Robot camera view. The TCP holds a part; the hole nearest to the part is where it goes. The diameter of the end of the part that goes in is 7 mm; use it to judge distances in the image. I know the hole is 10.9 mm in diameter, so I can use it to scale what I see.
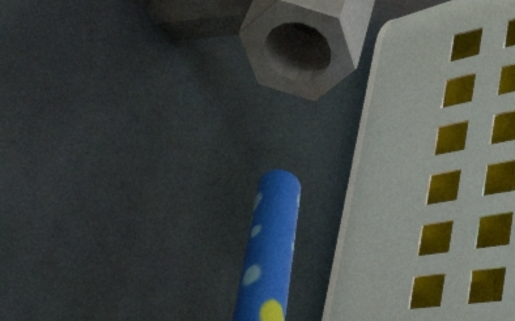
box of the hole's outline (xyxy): [264, 22, 331, 80]
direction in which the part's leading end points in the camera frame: [-0.04, -0.53, 0.84]
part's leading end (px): (279, 187)
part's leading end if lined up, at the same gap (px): (281, 97)
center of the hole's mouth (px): (297, 52)
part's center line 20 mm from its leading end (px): (267, 261)
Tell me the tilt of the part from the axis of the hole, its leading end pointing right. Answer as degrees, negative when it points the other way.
-5
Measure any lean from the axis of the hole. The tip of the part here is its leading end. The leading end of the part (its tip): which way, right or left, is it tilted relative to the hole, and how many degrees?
Left, 5°
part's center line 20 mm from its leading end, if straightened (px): (251, 273)
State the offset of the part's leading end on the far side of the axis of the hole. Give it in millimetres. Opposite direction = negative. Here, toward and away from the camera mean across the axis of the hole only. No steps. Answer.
16.9
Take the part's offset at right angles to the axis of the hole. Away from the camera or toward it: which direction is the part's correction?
Toward the camera.
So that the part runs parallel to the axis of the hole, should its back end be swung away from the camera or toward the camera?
away
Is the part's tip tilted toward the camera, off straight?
No.
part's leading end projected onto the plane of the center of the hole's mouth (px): (294, 139)
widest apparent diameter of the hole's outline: 69 px
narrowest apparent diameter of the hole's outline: 56 px
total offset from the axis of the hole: 17.4 mm
